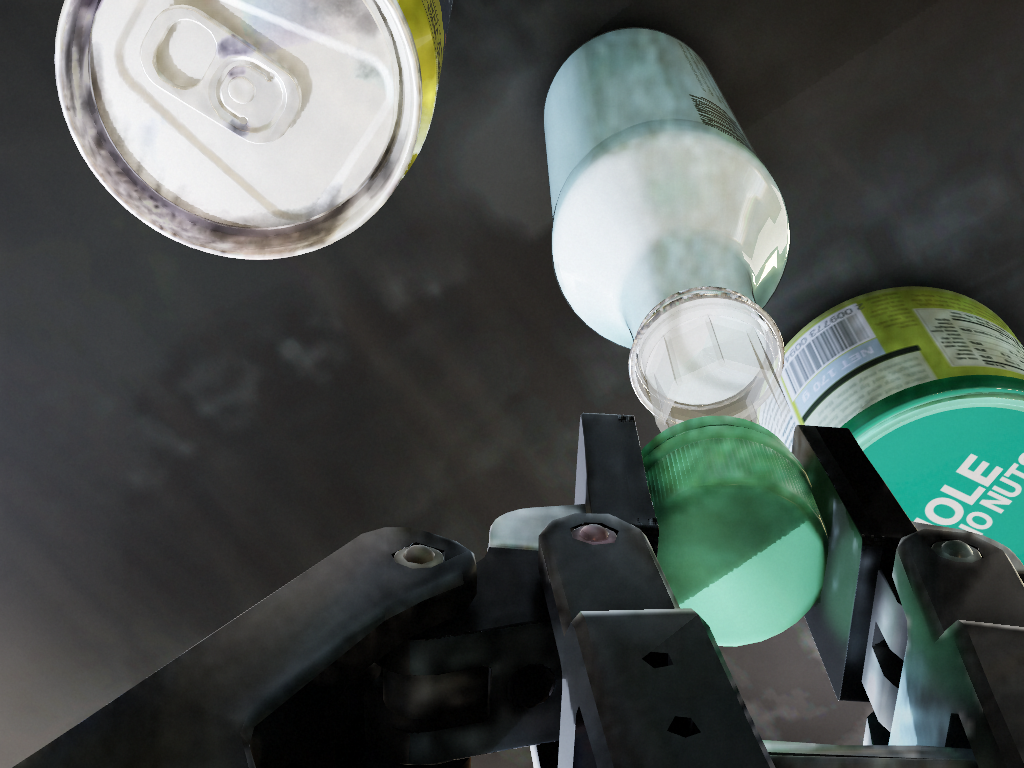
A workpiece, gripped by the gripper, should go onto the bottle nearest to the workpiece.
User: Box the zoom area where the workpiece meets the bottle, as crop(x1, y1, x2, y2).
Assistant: crop(530, 240, 920, 630)
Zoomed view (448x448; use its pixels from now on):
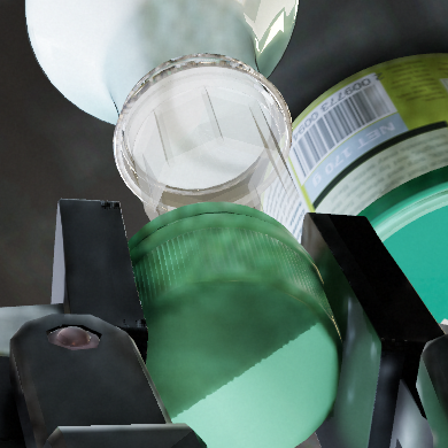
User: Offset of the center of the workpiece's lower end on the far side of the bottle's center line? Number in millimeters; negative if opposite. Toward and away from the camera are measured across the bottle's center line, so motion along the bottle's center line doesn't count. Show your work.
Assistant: Leading end at [209, 293], bottle at [222, 203]
Gap along the axis ≈ 22.1 mm
Pushed straight on, it lands at [184, 199]
Its miss has a component of 14.3 px towards the camera
Scale that way ≈ 6.23 px/mm
Offset = 14.3 / 6.23 = 2.3 mm
Answer: -2.3
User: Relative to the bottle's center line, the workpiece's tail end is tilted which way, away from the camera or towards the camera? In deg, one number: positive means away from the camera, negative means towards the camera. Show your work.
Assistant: If it were straight, the workpiece would be seen about 36° from end-on
It's seen about 30° from end-on
Its tail end leans 36 - 30 = 6° towards the camera, so its leading end points away from the camera
Answer: -6
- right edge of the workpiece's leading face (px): [310, 266]
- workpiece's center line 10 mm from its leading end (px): [221, 335]
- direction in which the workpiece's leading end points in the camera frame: [0.02, -0.40, 0.92]
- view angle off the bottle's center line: 33 deg
